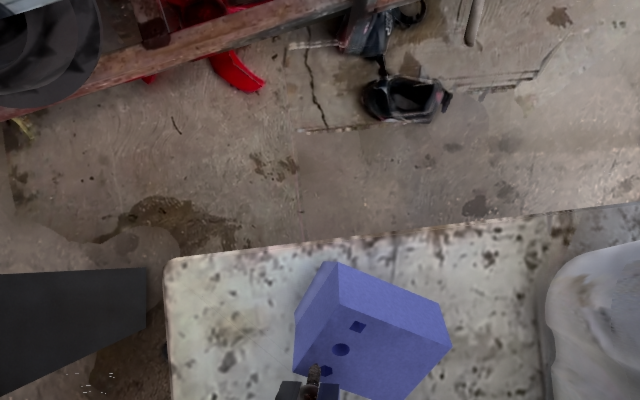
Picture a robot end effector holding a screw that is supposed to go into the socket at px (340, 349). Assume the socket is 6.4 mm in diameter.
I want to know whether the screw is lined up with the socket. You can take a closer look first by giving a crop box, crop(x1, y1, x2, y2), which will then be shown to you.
crop(260, 290, 370, 400)
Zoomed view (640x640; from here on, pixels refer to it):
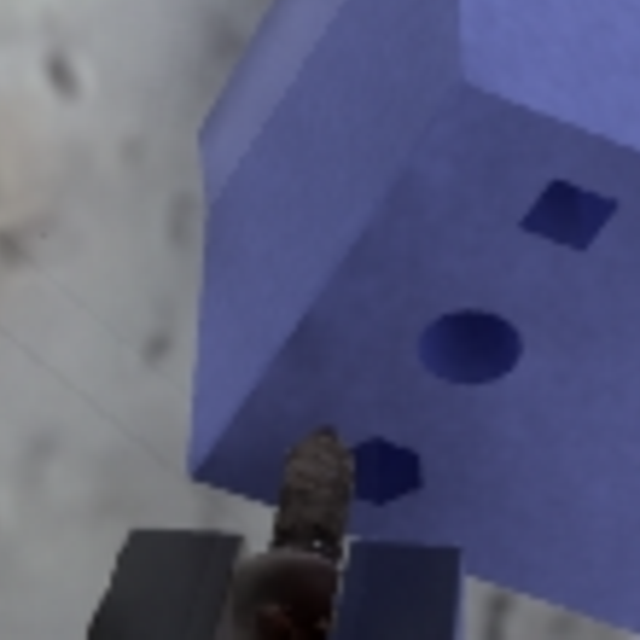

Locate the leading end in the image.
(325, 430)

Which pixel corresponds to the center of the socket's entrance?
(469, 348)

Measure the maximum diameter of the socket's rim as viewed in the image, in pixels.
105

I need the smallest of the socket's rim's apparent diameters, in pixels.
74

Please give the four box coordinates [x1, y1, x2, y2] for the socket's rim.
[417, 310, 522, 384]

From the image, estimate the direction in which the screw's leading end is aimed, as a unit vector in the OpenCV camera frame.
[0.12, -0.38, 0.92]

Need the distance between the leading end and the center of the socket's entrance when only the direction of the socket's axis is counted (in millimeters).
3.1

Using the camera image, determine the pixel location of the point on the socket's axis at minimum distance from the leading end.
(471, 387)

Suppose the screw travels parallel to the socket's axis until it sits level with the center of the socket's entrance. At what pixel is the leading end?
(326, 391)

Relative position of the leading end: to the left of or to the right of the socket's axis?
Left

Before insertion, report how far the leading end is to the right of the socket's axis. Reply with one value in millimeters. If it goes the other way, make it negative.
-8.9

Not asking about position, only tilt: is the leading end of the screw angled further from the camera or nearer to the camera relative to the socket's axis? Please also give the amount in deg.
7° further

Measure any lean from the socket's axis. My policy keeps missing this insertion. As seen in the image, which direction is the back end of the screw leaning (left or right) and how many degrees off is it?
Left, 6 degrees

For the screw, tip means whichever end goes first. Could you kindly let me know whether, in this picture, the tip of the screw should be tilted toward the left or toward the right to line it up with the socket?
The tip should be tilted toward the left.

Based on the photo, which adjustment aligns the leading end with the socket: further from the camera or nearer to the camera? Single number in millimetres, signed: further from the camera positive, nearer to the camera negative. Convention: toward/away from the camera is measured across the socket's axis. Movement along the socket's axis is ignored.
-3.7

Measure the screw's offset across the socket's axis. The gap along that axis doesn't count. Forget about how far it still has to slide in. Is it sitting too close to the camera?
No

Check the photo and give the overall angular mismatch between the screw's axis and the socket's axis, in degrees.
9
